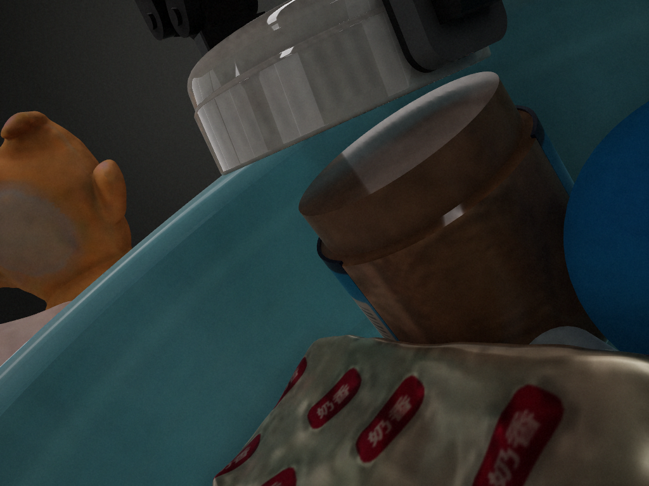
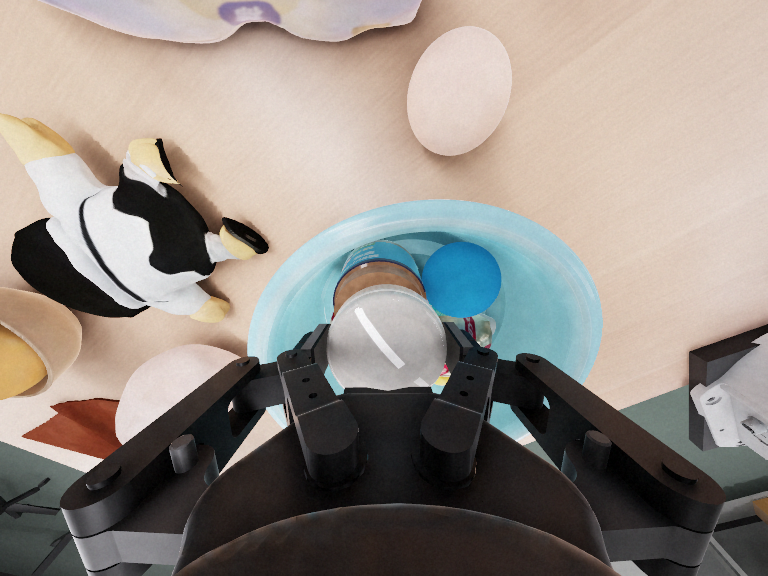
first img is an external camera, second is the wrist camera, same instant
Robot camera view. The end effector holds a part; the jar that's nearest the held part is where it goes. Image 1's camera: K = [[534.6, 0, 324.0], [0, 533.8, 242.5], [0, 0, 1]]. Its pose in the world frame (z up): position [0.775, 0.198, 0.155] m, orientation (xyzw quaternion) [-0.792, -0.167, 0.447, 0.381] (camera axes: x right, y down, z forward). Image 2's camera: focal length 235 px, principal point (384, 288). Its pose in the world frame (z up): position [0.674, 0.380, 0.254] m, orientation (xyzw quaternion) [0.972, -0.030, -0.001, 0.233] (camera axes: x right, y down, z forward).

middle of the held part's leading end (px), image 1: (352, 118)
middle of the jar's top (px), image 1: (391, 142)
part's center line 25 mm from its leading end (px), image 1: (311, 20)
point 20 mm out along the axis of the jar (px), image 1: (348, 79)
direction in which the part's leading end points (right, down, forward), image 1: [0.40, 0.90, 0.19]
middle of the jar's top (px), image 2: (379, 314)
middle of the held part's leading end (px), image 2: (386, 336)
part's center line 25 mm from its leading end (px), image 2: (386, 355)
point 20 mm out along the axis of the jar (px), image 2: (379, 332)
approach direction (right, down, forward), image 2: [-0.01, -0.45, 0.89]
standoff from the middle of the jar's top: 13 mm
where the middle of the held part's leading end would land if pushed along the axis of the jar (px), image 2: (385, 325)
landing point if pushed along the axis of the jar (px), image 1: (380, 159)

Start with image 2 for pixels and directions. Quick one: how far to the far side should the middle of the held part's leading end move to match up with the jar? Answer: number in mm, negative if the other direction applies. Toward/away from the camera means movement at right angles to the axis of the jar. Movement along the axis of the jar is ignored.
-9

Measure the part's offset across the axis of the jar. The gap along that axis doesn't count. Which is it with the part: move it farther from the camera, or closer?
Move it closer to the camera, 9 mm.

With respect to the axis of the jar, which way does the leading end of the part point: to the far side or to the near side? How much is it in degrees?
far side, 15°

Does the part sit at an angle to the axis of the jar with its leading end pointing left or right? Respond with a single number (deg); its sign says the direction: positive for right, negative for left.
0
